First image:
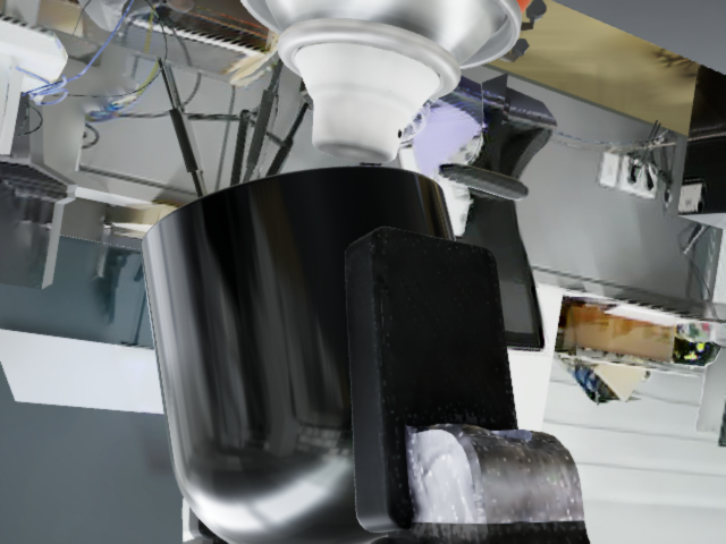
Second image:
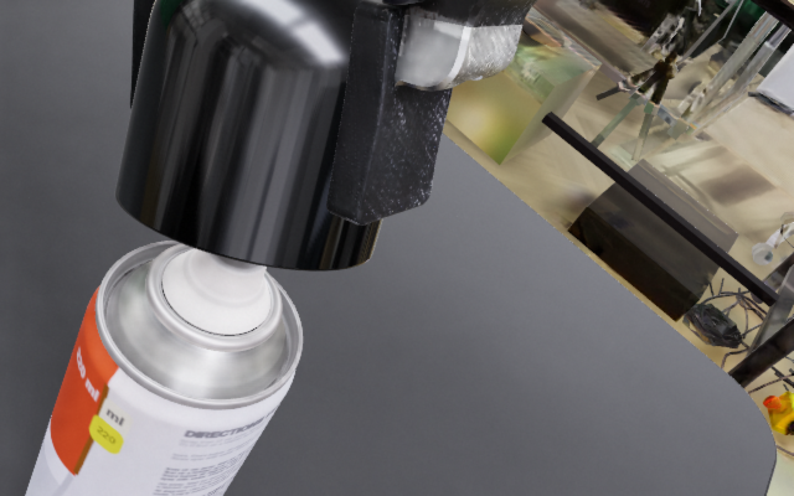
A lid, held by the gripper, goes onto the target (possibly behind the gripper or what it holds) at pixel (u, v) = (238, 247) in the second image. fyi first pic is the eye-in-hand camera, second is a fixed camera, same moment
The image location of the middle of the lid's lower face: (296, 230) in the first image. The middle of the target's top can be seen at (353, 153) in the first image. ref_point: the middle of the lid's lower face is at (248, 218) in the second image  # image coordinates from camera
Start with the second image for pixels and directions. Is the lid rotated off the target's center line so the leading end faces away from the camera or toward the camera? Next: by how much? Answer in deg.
Toward, 22.4 deg
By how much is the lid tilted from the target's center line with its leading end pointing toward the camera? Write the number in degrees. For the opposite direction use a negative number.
+22.4
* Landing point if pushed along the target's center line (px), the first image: (311, 146)
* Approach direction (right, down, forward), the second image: [-0.44, 0.68, 0.59]
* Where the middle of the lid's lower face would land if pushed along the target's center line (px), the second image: (226, 267)
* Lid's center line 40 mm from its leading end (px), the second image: (296, 24)
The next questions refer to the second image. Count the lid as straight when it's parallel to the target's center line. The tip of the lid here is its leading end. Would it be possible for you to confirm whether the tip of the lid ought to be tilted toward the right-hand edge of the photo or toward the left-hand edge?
It ought to be tilted toward the left-hand edge.
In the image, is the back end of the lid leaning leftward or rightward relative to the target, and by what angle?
Leftward, 10.7°
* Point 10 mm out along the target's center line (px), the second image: (252, 216)
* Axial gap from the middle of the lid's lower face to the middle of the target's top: 15 mm
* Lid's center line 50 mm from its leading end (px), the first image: (354, 526)
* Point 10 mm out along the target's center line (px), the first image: (343, 209)
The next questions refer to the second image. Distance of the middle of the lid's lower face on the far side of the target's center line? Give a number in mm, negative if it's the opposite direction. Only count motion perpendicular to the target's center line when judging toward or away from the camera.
-7
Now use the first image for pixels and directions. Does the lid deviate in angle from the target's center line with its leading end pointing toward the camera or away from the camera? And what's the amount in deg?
Away, 14.2 deg
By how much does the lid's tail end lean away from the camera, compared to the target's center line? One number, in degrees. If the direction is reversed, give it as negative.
-14.2
